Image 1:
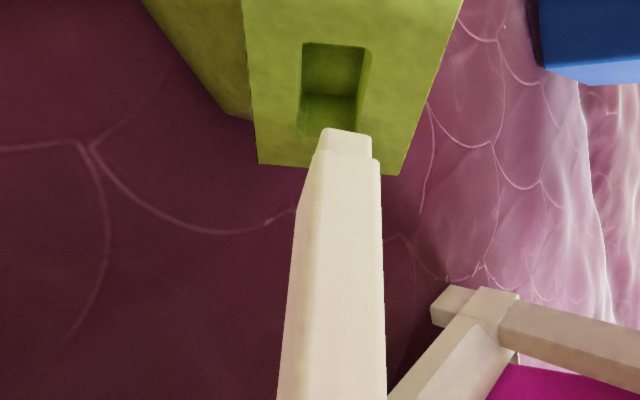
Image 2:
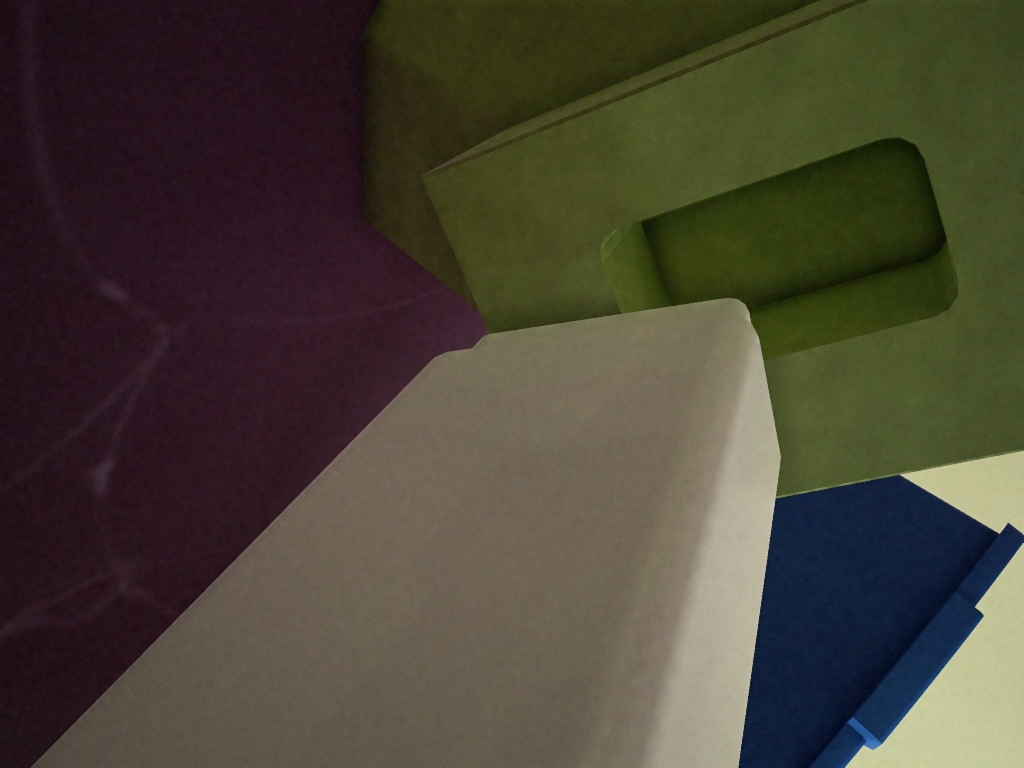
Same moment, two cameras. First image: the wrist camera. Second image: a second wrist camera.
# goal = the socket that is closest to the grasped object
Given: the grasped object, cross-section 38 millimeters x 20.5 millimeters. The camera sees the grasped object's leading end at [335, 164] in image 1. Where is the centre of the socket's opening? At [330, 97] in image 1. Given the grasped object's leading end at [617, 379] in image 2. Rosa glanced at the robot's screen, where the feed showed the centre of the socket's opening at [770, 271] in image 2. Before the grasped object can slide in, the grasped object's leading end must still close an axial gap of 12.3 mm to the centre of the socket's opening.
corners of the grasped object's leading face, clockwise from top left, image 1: [323, 126], [373, 136], [345, 194], [304, 187]
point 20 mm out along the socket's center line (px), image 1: [326, 144]
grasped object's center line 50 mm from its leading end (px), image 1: [329, 303]
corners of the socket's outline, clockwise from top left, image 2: [591, 237], [915, 127], [966, 308], [650, 389]
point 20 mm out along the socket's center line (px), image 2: [752, 329]
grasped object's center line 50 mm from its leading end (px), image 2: [480, 637]
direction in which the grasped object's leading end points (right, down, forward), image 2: [0.30, -0.40, 0.86]
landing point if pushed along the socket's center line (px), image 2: [638, 342]
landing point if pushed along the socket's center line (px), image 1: [337, 137]
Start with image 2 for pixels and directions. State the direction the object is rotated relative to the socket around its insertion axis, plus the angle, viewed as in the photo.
clockwise, 8.3°
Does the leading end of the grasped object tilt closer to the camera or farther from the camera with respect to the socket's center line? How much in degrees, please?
farther, 0.5°
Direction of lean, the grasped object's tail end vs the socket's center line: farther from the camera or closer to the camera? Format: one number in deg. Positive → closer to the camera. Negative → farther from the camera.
0.5
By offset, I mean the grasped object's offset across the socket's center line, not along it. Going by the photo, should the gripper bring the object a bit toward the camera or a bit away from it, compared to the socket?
A bit toward the camera, 15.8 mm.
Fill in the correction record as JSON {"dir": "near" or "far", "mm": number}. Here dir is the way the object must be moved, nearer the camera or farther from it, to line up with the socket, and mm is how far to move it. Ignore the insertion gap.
{"dir": "near", "mm": 15.8}
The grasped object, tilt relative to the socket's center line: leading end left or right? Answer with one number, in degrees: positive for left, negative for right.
1.0
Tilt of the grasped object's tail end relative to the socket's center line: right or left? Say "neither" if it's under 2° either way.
neither
